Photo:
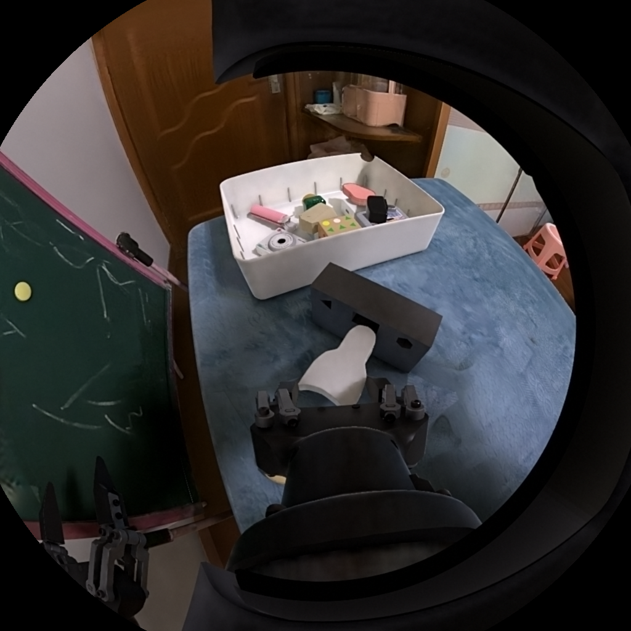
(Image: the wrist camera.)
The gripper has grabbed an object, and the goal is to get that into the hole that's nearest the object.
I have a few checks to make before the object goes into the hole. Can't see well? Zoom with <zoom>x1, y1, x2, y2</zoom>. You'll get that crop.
<zoom>260, 290, 400, 430</zoom>
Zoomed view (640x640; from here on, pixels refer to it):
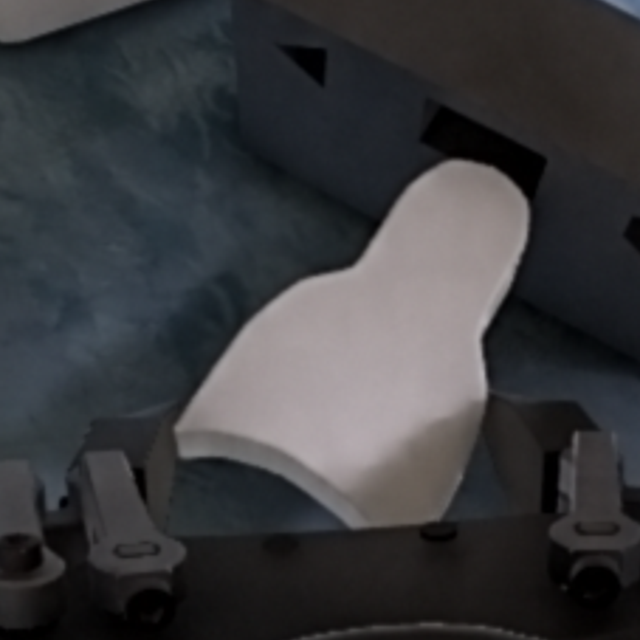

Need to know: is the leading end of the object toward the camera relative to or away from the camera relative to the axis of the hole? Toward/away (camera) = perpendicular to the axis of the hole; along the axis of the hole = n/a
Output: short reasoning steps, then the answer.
Leading end at (490, 187), hole at (480, 149)
Gap along the axis ≈ 5.8 mm
Pushed straight in, it lands at (501, 168)
Its miss has a component of 5.5 px away from the camera
Scale that way ≈ 2.22 px/mm
Offset = 5.5 / 2.22 = 2.5 mm
=> away

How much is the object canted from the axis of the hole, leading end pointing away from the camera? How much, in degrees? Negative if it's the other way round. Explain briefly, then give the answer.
Leading end at (490, 187)
50 mm back along its center line: (379, 362)
If it were straight, that would be at (380, 364)
The difference has a component of 1.3 px toward the camera
At about 1.55 px/mm, that's 1.3 / 1.55 = 0.8 mm
Its back end leans asin(0.8 / 50) = 1° that way, so its leading end points away from the camera
=> 1

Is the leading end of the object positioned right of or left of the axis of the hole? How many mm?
right, 6.4 mm

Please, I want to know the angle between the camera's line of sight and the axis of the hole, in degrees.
59°

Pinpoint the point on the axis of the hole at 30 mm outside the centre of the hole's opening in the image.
(417, 250)

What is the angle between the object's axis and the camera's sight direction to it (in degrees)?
60°
